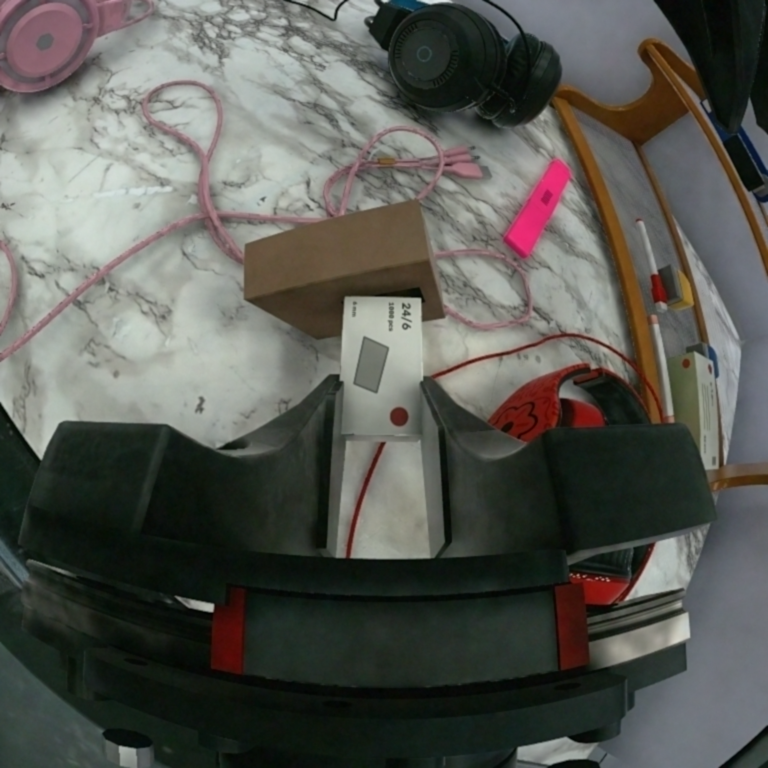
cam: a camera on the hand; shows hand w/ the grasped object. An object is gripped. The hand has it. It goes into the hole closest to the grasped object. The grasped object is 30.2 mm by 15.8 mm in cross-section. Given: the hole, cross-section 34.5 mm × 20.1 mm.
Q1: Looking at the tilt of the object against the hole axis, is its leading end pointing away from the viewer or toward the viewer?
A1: Away

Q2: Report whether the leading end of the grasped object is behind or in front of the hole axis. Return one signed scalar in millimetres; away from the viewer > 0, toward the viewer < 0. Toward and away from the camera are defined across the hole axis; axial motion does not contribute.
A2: -10.5

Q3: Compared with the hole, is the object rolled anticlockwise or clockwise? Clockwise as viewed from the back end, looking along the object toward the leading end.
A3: Clockwise

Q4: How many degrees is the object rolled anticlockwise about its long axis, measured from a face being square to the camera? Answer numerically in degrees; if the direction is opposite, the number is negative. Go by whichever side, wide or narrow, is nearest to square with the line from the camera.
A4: 0

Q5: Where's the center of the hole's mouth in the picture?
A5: (384, 301)

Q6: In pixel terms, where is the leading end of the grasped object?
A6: (382, 306)

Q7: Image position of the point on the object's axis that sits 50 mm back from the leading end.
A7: (380, 426)

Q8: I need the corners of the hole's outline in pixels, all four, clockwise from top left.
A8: (340, 301), (419, 287), (425, 302), (354, 314)

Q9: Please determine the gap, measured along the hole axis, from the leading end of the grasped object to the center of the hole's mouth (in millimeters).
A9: 5.7 mm

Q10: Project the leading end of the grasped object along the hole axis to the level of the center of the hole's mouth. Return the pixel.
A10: (381, 293)

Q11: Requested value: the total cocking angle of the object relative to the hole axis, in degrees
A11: 11°
